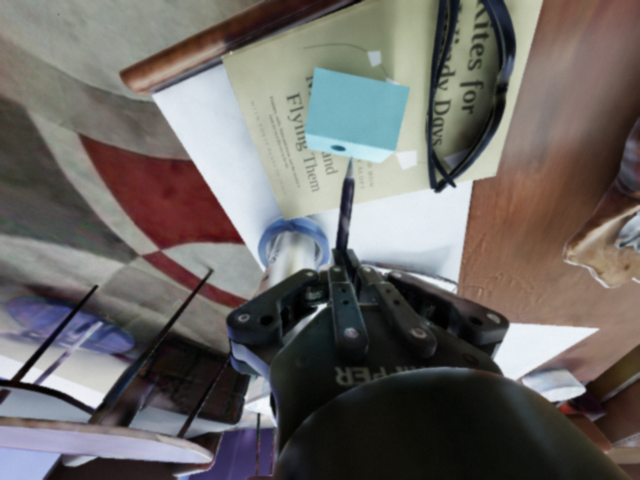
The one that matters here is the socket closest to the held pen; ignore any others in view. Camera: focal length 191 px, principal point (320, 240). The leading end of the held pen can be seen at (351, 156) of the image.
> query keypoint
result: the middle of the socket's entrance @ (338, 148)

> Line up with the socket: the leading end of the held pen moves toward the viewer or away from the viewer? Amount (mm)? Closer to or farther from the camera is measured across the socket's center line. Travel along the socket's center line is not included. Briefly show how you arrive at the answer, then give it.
Leading end at (351, 156), socket at (338, 148)
Gap along the axis ≈ 3.0 mm
Pushed straight in, it lands at (352, 152)
Its miss has a component of 1.2 px away from the viewer
Scale that way ≈ 0.46 px/mm
Offset = 1.2 / 0.46 = 2.6 mm
So: 2.6 mm toward
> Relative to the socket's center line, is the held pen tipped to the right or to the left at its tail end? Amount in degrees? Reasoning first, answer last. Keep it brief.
Leading end at (351, 156)
50 mm back along its center line: (344, 222)
If it were straight, that would be at (338, 223)
The difference has a component of 6.7 px to the right
At about 1.26 px/mm, that's 6.7 / 1.26 = 5.3 mm
Its tail end leans asin(5.3 / 50) = 6° that way, so its leading end points to the left
So: 6° right
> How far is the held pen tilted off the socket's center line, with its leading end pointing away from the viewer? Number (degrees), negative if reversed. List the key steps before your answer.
If it were straight, the held pen would be seen about 74° from end-on
It's seen about 88° from end-on
Its tail end leans 88 - 74 = 14° away from the viewer, so its leading end points toward the viewer
So: -14
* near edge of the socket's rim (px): (338, 145)
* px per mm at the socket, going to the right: 1.4
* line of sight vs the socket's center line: 73°
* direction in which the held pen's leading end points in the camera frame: [0.06, -0.93, -0.37]
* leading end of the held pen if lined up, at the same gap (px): (337, 152)
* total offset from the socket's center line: 11.1 mm
